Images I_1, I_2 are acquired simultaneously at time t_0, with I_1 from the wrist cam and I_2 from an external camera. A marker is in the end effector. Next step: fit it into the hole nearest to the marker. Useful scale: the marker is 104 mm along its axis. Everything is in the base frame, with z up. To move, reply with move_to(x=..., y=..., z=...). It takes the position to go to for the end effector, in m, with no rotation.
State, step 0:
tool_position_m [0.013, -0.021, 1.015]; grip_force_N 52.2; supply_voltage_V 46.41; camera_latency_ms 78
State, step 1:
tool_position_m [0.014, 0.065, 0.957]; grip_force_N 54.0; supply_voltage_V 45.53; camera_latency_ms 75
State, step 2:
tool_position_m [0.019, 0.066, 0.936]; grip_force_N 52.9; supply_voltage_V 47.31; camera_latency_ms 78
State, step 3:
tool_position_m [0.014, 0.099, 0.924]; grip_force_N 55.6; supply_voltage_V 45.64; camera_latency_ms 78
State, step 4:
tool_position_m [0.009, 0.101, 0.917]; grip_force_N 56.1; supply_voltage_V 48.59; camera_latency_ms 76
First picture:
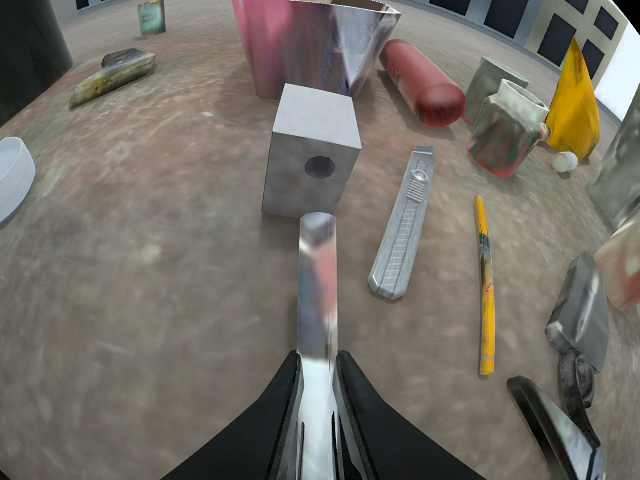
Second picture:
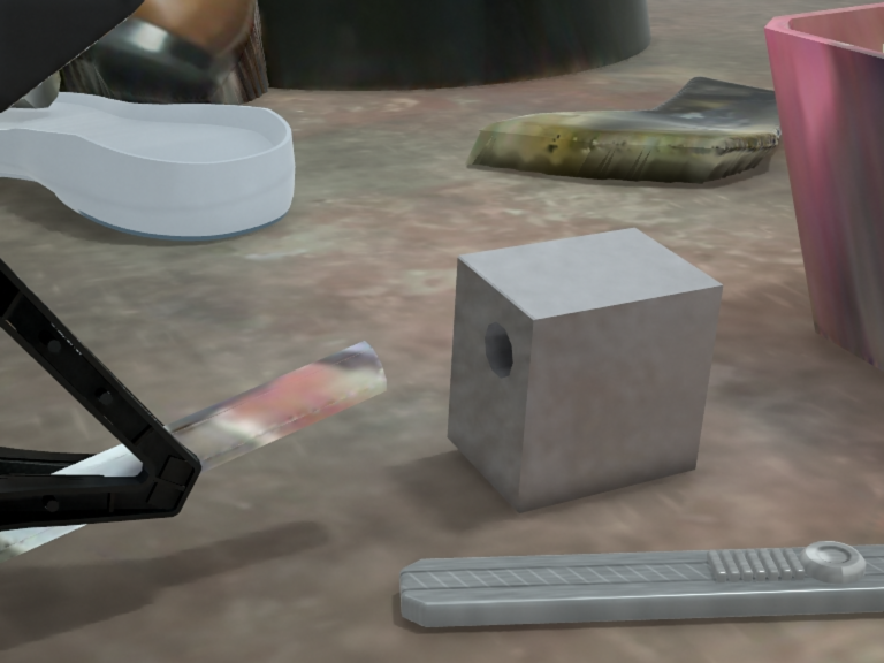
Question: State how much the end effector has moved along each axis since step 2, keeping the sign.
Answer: [-0.010, 0.035, -0.019]
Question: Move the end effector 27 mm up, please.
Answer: move_to(x=0.009, y=0.101, z=0.944)
